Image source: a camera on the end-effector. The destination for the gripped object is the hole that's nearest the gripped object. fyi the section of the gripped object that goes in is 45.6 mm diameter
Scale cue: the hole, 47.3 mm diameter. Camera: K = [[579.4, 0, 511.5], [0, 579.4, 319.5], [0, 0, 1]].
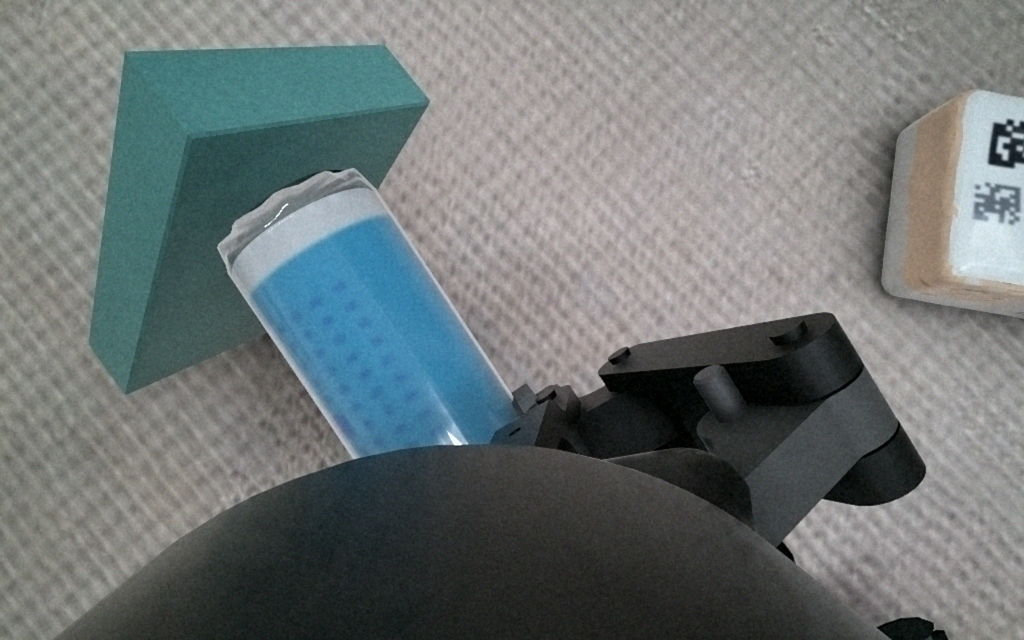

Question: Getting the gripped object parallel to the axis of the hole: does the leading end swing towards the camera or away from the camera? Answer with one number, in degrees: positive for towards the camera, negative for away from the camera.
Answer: -8

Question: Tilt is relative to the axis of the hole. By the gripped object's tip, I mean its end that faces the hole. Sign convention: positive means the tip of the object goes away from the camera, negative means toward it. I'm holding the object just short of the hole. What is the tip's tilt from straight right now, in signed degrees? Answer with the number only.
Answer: -8

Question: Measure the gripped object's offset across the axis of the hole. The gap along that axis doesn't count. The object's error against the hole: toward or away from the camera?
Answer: Toward

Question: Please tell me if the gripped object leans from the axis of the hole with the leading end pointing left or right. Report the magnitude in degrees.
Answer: Right, 4°

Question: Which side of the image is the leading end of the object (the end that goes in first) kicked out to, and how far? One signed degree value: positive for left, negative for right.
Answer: -4°
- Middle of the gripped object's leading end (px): [292, 212]
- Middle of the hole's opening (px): [296, 221]
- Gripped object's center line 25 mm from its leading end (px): [342, 287]
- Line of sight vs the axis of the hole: 66°
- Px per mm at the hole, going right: 3.2
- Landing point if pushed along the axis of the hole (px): [273, 188]
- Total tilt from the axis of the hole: 9°
